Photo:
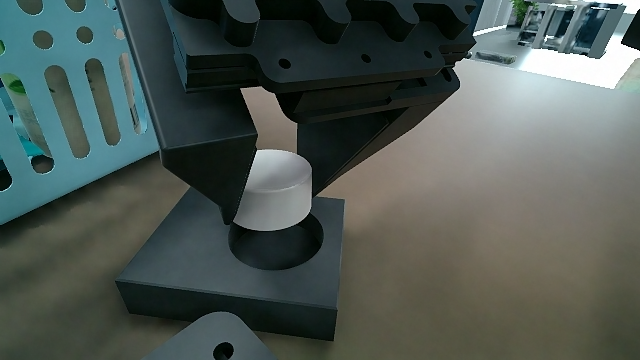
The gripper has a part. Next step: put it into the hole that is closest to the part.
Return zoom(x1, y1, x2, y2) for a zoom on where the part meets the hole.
zoom(180, 100, 370, 290)
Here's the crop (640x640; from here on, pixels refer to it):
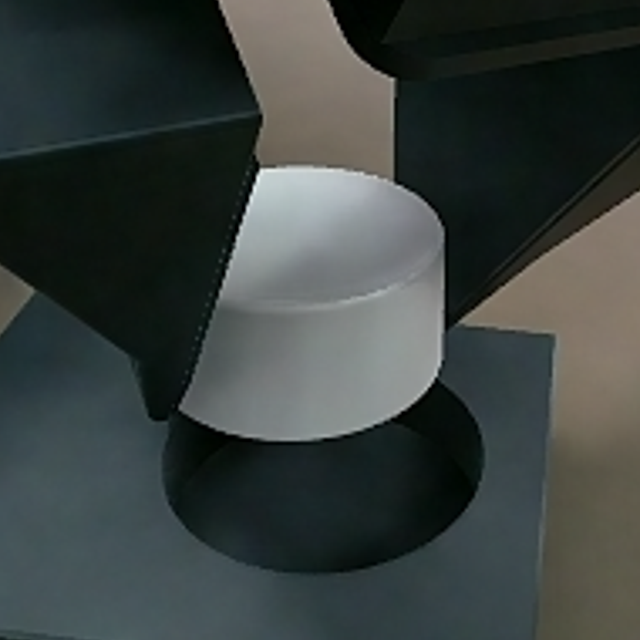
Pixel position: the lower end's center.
[301, 351]
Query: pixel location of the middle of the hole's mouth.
[325, 449]
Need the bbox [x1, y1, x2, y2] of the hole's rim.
[161, 352, 484, 573]
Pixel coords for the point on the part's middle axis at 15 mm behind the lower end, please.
[297, 258]
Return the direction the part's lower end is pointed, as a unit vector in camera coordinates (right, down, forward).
[-0.04, 0.86, 0.50]
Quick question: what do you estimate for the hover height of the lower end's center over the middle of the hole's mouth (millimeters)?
5.3 mm
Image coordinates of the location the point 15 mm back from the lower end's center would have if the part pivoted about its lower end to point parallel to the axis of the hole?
[297, 261]
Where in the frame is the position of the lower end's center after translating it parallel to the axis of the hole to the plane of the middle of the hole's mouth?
[302, 381]
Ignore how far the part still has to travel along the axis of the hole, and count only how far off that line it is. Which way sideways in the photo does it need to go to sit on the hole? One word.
right
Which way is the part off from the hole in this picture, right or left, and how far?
Left, 2.8 mm
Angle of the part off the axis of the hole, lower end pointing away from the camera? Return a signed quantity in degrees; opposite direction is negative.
-3
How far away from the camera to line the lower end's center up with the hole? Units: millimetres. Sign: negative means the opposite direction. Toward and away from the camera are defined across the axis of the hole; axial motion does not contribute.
-14.2
